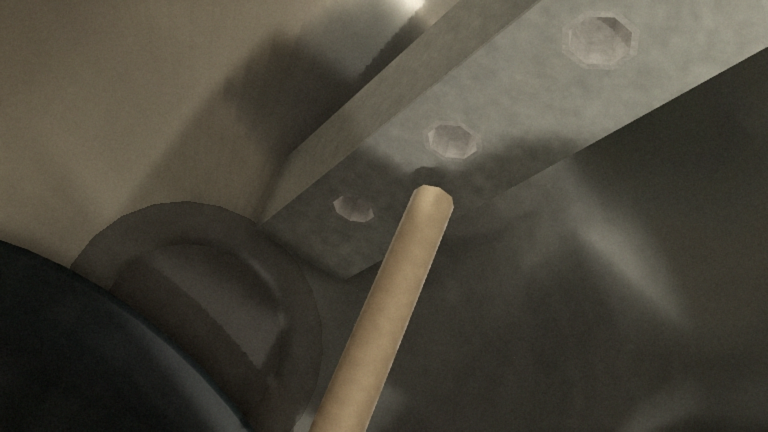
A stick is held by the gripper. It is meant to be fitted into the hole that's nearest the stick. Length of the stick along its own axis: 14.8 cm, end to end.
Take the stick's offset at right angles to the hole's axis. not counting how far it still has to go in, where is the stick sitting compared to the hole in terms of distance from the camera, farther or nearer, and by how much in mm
farther, 5 mm
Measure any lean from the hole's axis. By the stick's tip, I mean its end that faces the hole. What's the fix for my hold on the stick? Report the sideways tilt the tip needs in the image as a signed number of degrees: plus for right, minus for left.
-5°
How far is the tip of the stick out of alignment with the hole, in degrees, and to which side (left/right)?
5 degrees, right
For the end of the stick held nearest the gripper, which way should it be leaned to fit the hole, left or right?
right
